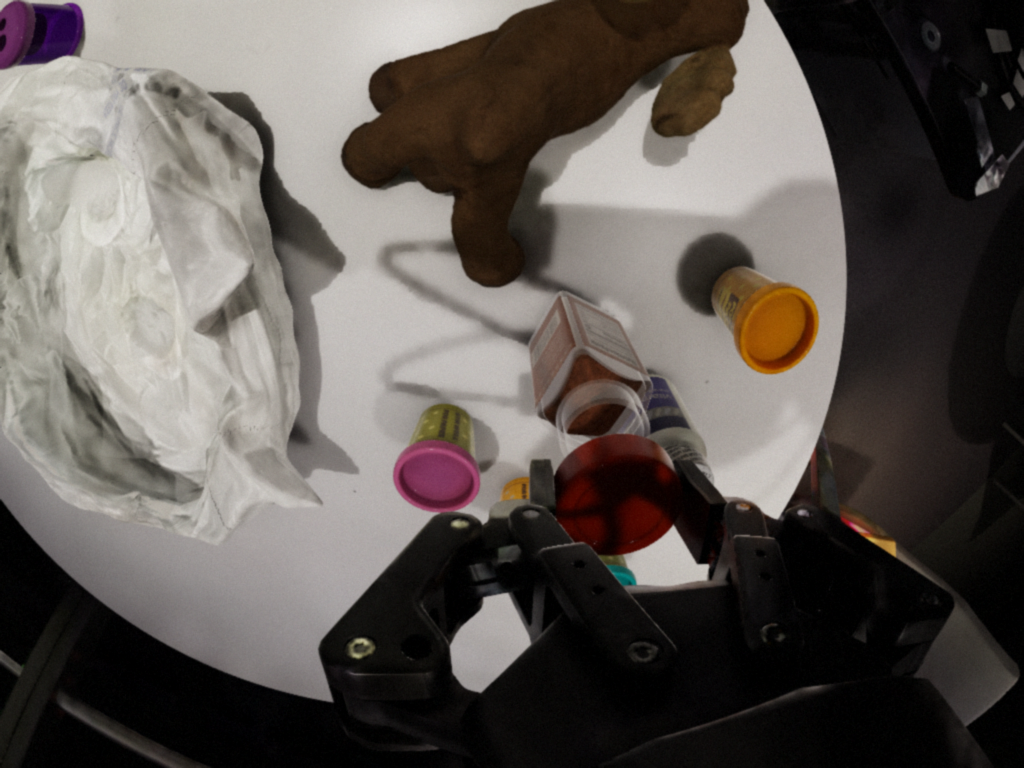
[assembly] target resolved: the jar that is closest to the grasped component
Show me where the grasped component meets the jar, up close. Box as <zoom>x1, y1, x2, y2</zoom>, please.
<zoom>490, 320, 740, 570</zoom>
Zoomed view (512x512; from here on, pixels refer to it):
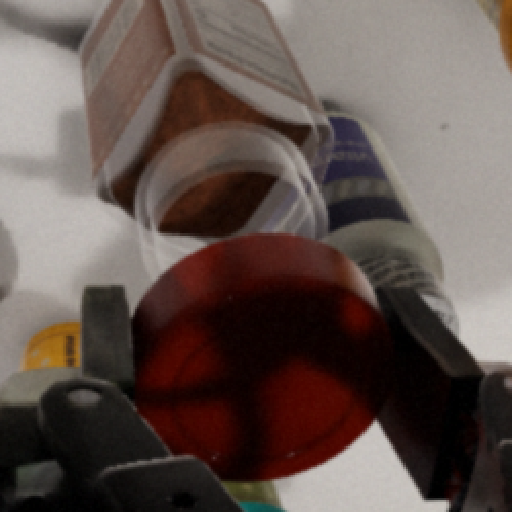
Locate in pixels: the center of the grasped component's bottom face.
(253, 340)
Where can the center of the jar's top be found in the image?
(236, 241)
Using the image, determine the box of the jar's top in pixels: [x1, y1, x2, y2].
[142, 160, 328, 313]
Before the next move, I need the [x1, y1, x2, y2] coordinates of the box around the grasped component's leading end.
[126, 232, 377, 433]
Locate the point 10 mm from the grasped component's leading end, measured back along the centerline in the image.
(263, 377)
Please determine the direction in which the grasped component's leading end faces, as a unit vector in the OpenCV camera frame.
[0.02, -0.44, 0.90]
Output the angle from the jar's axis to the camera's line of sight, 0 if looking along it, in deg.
39
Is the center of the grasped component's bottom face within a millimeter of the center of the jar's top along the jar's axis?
no
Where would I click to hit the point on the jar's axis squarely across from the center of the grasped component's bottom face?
(267, 350)
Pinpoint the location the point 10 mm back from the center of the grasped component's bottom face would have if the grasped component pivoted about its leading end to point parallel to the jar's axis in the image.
(264, 381)
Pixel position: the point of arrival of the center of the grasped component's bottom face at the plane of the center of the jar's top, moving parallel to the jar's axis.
(224, 231)
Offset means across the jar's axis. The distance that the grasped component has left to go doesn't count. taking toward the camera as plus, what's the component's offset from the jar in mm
+3 mm
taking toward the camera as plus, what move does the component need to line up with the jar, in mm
-3 mm
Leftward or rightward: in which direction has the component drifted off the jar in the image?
Leftward
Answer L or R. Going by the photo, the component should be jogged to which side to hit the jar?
R
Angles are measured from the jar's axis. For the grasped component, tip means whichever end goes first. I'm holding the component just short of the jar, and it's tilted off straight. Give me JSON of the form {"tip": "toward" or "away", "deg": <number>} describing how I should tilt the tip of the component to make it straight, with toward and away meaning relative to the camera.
{"tip": "toward", "deg": 5}
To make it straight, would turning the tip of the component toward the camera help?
Yes
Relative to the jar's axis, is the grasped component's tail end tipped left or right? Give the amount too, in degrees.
0 degrees
